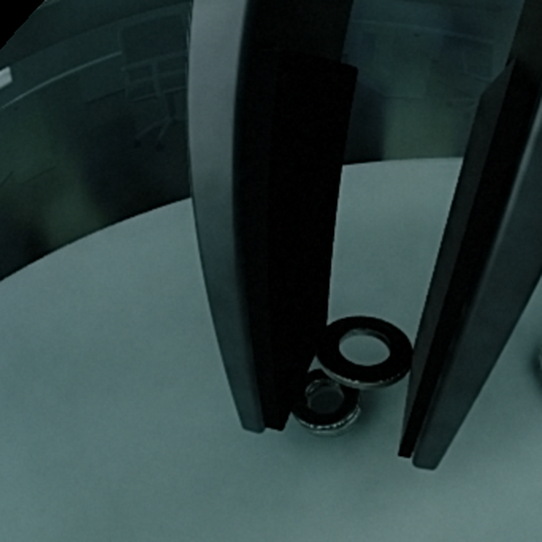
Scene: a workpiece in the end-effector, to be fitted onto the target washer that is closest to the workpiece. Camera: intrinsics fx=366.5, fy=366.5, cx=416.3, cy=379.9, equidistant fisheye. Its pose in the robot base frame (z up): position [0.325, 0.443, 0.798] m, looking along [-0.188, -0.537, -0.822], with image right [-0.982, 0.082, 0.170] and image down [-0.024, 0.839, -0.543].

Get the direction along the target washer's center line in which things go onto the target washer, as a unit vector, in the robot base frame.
[0.00, 0.00, -1.00]
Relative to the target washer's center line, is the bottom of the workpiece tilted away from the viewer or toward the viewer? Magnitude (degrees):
toward, 9 degrees
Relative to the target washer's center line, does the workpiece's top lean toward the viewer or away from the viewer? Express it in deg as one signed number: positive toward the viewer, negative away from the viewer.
-9
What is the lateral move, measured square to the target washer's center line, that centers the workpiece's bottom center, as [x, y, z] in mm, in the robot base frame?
[9.5, -5.8, 0.0]
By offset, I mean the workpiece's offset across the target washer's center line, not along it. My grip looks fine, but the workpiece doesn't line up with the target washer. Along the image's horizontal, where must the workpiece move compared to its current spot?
To the left of it.
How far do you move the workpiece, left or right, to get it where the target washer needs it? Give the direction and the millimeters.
9.3 mm left
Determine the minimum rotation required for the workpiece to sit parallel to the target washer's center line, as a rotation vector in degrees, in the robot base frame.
[-9, 2, 0]
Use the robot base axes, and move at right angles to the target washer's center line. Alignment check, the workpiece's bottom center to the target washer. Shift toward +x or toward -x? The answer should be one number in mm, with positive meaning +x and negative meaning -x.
9.5
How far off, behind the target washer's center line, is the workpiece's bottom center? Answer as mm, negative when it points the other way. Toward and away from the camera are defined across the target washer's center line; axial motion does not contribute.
-6.1
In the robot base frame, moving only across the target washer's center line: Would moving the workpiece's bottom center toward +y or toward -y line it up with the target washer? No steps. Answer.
-y
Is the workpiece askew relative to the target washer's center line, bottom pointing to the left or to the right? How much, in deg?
left, 3 degrees
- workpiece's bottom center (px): (364, 353)
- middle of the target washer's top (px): (324, 396)
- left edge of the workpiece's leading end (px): (315, 351)
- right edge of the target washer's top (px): (360, 396)
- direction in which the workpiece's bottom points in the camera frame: [-0.20, 0.66, 0.72]
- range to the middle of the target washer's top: 10.1 cm
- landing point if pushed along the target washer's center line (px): (359, 416)
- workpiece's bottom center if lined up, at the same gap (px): (319, 329)
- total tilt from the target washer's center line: 9 degrees
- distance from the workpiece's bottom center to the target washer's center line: 11.1 mm
